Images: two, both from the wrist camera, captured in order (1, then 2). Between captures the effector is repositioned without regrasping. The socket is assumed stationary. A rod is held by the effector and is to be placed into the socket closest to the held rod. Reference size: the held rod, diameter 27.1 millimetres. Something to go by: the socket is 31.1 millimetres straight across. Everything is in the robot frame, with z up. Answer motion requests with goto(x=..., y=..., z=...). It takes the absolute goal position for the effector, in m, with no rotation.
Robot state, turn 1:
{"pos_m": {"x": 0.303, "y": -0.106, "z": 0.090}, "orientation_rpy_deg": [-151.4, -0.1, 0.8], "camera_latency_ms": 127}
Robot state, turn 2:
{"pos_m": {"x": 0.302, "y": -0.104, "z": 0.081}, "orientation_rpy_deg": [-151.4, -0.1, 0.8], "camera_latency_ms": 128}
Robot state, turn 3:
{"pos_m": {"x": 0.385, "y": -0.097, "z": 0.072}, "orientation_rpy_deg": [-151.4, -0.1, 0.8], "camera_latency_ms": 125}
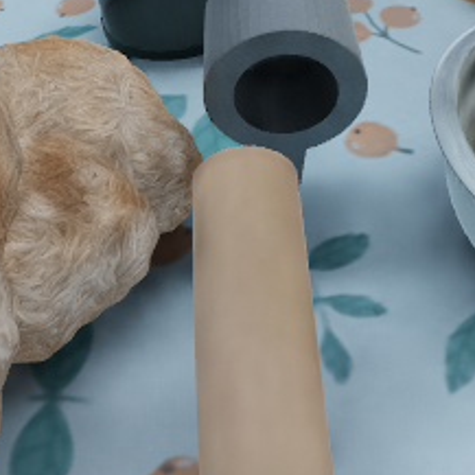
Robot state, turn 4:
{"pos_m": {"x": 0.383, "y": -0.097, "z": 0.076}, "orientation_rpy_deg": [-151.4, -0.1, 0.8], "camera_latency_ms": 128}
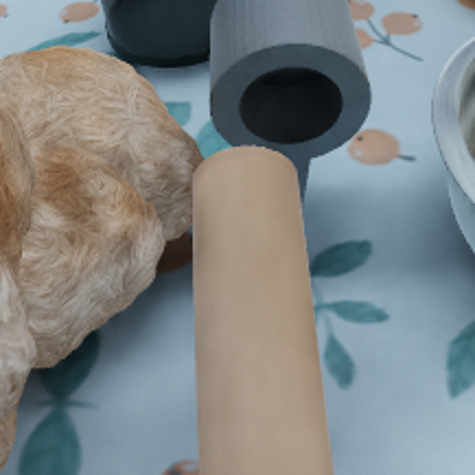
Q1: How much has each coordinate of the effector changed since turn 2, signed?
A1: {"x": 0.081, "y": 0.007, "z": -0.005}
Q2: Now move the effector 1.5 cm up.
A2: goto(x=0.383, y=-0.097, z=0.091)
